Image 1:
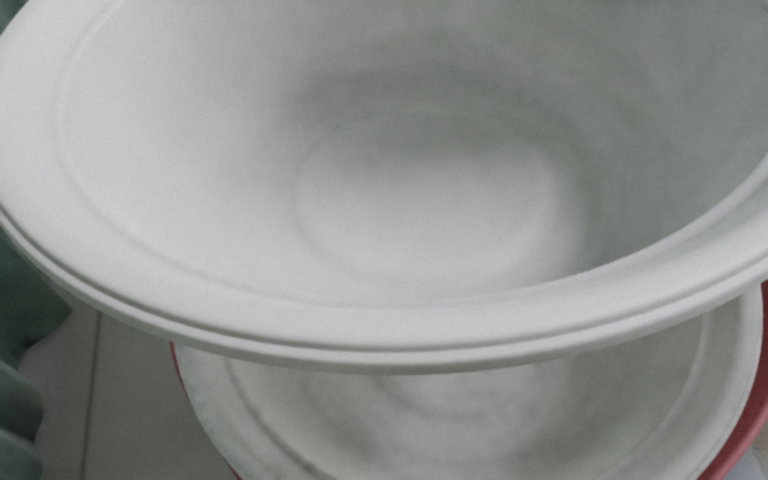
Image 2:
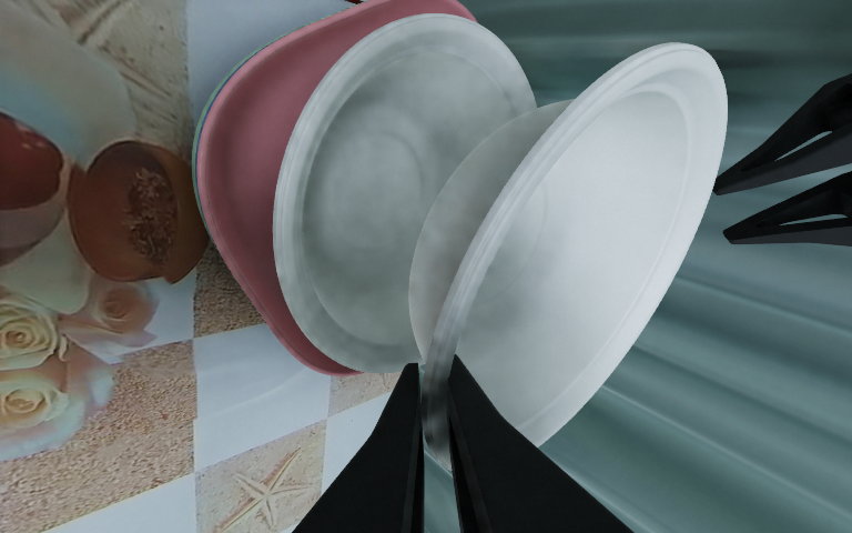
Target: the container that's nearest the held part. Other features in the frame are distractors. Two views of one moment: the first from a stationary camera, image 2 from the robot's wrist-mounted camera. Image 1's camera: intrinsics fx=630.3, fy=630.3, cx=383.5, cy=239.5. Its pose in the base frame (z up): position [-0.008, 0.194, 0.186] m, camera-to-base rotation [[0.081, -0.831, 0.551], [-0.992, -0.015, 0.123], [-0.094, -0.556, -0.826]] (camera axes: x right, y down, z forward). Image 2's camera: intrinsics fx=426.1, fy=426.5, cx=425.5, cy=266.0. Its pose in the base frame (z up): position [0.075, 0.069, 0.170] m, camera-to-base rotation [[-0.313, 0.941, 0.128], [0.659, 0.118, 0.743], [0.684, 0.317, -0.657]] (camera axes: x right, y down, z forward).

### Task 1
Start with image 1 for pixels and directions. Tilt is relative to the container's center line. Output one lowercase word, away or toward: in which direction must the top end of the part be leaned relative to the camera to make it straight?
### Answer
toward
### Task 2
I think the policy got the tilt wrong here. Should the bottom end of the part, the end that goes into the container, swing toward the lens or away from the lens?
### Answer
away
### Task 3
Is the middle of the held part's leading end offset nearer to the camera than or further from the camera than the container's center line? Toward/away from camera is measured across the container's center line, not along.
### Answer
Further
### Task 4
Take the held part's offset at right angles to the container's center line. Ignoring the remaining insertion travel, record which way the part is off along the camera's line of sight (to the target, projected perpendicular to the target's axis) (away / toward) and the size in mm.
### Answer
Away, 2 mm
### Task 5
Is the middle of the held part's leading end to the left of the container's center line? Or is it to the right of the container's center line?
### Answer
Left
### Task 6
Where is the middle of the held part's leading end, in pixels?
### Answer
[423, 185]
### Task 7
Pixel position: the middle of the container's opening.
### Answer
[451, 247]
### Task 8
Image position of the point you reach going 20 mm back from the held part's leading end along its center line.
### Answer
[418, 109]
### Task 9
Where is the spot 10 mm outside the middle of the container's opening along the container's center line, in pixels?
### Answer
[451, 223]
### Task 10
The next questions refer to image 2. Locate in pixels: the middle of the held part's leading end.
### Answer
[495, 237]
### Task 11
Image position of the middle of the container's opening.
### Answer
[445, 216]
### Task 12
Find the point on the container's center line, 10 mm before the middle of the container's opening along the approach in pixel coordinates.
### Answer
[464, 222]
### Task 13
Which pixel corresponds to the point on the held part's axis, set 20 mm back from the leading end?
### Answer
[539, 261]
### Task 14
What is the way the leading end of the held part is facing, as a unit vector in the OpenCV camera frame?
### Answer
[-0.64, -0.45, 0.63]
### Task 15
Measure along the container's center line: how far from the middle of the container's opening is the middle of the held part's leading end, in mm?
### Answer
22 mm
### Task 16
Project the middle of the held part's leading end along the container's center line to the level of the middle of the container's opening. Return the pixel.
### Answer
[453, 222]
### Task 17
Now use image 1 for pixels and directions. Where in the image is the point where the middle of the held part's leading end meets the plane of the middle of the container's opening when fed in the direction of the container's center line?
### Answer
[427, 242]
